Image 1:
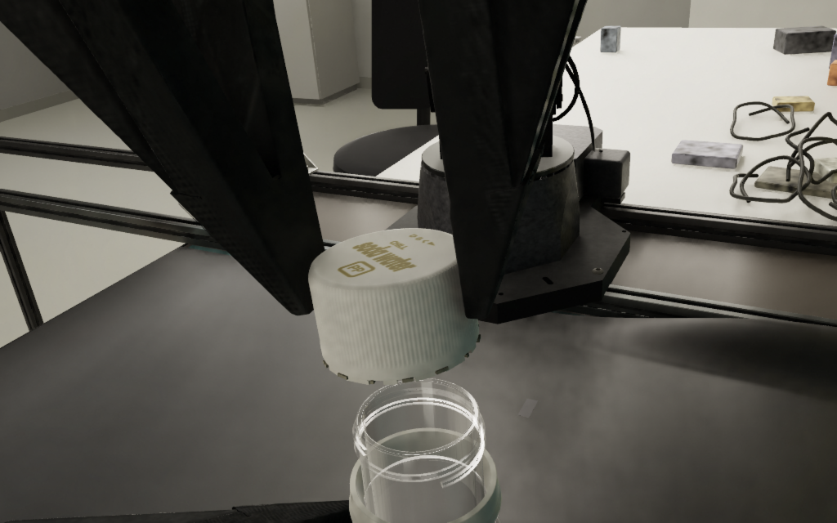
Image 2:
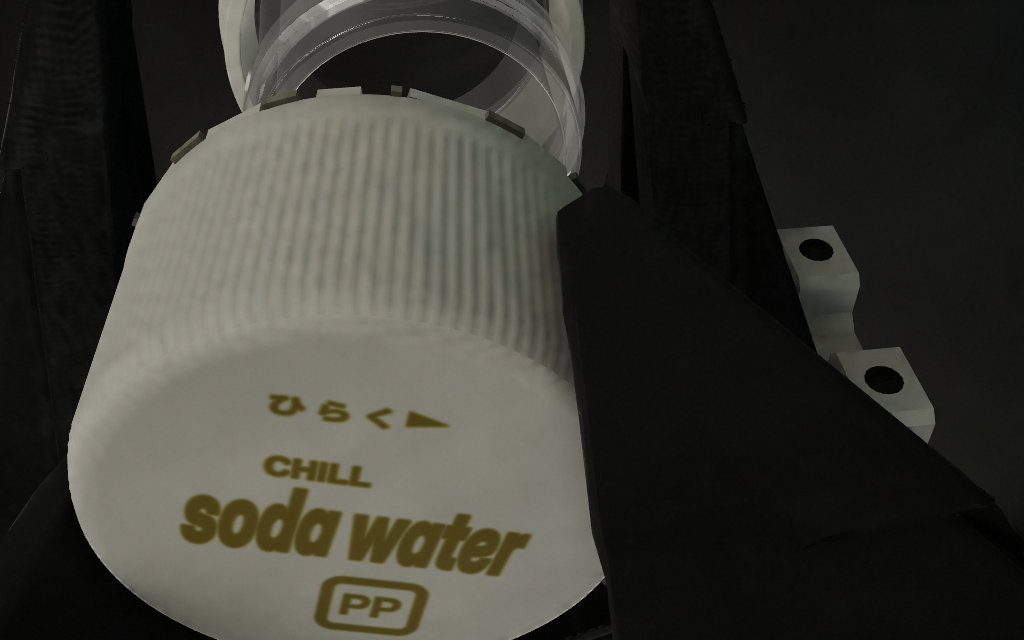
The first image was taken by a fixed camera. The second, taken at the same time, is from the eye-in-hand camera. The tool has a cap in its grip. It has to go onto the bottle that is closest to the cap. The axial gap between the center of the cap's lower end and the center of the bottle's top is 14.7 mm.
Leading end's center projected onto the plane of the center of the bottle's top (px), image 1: (407, 404)
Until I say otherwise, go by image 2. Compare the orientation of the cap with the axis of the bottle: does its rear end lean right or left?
Left
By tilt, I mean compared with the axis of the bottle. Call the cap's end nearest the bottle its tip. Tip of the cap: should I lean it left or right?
Left.
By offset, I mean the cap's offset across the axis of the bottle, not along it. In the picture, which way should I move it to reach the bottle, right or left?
right
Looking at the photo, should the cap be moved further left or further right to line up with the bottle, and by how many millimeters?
Further right, 3.7 mm
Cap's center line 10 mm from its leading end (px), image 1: (393, 295)
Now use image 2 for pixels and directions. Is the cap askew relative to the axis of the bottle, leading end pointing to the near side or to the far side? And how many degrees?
1° to the far side
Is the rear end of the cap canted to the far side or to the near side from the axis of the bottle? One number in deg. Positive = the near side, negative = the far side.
1
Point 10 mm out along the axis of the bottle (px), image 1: (413, 371)
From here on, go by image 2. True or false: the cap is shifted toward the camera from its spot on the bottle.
True
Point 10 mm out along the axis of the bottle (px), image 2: (430, 250)
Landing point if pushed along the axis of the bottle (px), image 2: (370, 161)
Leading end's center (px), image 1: (401, 342)
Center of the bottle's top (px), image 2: (421, 165)
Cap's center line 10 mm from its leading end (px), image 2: (369, 407)
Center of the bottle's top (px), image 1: (417, 413)
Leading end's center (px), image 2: (378, 292)
